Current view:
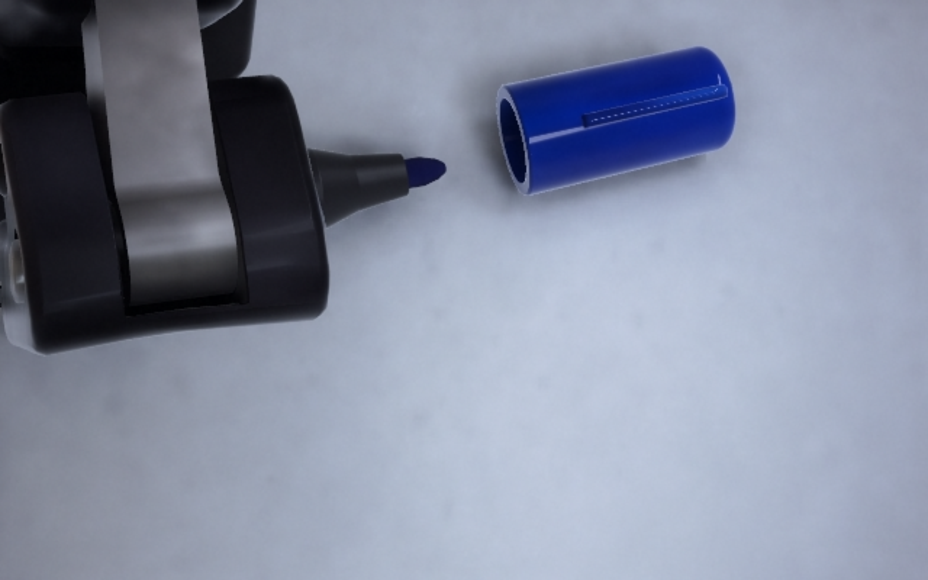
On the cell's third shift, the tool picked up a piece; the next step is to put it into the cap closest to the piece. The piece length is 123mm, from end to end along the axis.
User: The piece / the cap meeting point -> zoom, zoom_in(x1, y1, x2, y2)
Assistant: zoom_in(250, 0, 600, 350)
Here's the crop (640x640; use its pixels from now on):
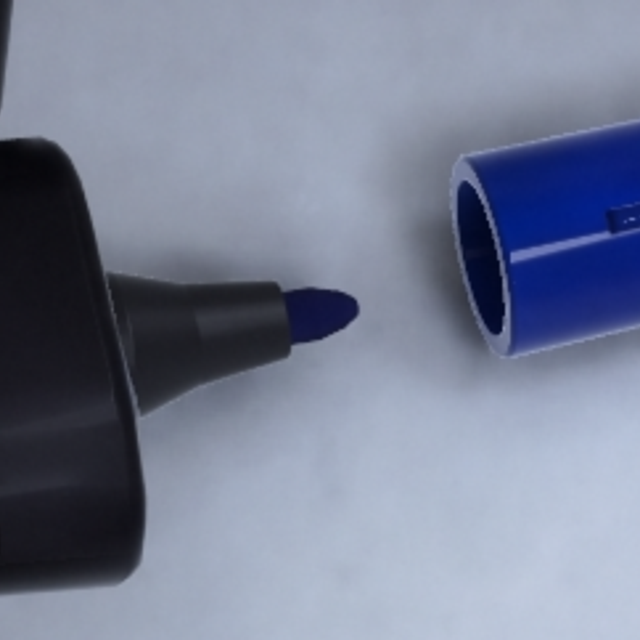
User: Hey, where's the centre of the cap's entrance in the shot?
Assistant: (480, 258)
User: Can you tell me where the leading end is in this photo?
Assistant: (359, 306)
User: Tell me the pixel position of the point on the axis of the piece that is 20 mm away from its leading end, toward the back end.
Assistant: (132, 344)
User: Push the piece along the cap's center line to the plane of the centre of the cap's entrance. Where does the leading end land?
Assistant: (481, 279)
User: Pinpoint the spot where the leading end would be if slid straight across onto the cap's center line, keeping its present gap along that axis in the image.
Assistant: (358, 285)
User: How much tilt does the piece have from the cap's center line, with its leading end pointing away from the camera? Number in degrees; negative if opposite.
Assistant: 4
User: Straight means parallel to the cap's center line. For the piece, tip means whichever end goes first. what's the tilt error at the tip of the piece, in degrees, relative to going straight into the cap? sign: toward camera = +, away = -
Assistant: -4°
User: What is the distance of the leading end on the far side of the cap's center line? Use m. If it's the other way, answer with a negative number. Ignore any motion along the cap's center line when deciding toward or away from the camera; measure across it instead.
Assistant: 0.0016
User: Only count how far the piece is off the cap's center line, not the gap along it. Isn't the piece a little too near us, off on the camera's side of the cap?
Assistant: No
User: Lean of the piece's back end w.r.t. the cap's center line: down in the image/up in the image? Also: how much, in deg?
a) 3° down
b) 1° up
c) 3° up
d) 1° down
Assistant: c
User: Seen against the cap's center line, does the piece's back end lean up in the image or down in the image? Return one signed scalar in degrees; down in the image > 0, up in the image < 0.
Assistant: -3
